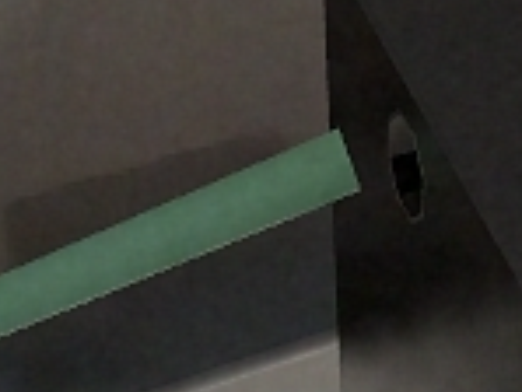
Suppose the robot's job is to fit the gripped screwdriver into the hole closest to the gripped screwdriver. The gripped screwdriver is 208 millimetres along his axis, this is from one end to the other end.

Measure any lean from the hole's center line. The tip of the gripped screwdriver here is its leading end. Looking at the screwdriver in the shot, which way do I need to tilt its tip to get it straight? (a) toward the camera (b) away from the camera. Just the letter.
b

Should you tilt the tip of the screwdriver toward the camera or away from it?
away

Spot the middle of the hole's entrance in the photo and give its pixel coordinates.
(405, 168)

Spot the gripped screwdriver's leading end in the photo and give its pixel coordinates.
(351, 159)

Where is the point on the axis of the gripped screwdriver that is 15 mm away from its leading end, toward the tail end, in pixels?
(161, 238)

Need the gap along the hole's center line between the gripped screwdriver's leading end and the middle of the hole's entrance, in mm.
3.6

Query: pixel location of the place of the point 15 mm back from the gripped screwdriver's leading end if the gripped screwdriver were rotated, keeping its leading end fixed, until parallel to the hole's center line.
(152, 212)

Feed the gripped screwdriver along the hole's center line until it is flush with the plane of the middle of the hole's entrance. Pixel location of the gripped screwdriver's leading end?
(400, 146)
